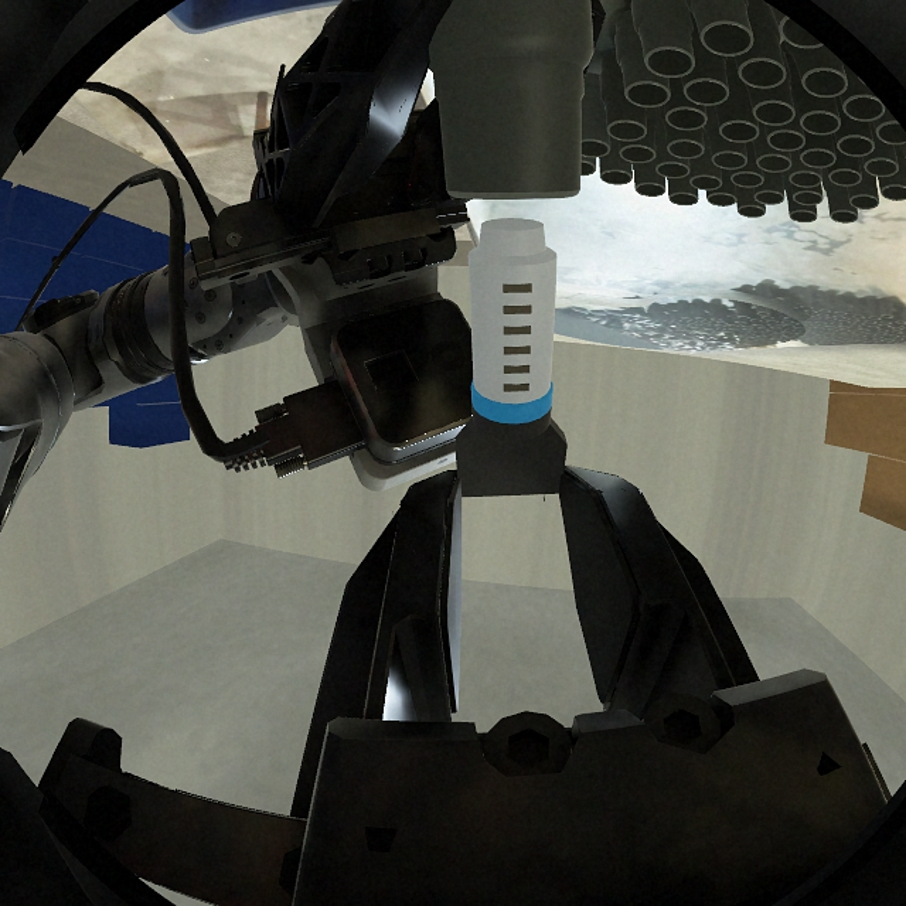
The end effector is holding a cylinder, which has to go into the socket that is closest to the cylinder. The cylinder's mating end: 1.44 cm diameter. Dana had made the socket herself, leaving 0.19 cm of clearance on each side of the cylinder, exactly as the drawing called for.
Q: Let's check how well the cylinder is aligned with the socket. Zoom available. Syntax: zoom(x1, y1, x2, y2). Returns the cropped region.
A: zoom(310, 120, 690, 500)
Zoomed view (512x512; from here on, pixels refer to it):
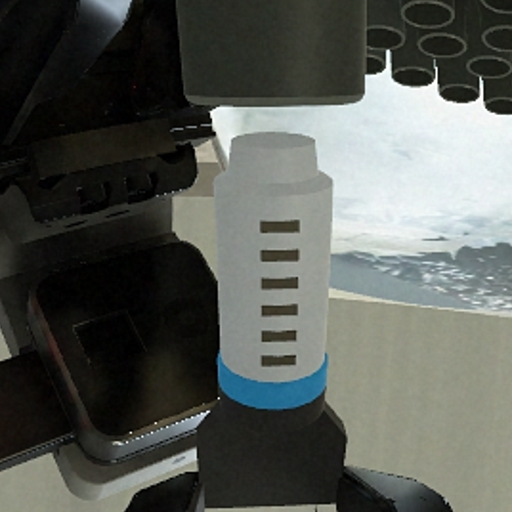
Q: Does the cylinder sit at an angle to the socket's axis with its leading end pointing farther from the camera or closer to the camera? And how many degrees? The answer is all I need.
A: Closer, 3 deg
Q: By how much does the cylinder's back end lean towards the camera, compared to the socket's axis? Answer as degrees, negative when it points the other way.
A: -3
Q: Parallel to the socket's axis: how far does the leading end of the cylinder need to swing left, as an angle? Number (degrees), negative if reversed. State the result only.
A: 1
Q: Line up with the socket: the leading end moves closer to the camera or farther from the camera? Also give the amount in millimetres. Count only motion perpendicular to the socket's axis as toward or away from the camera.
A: Can't tell exactly from this view: probably between 4.0 mm closer and 7.0 mm farther. I'd look again from closer, or from another side.
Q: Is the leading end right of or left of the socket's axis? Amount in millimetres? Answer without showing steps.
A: Left, 0.4 mm
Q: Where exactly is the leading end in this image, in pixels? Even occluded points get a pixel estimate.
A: (273, 139)
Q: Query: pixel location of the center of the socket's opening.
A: (274, 97)
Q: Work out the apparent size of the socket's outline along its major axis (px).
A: 159 px
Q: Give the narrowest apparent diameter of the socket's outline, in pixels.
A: 14 px
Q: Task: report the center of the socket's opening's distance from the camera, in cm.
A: 7.7 cm
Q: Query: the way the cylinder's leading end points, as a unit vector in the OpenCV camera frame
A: [-0.06, -0.77, -0.64]
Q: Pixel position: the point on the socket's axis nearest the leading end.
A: (276, 138)
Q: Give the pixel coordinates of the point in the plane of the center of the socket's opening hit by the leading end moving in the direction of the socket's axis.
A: (271, 98)
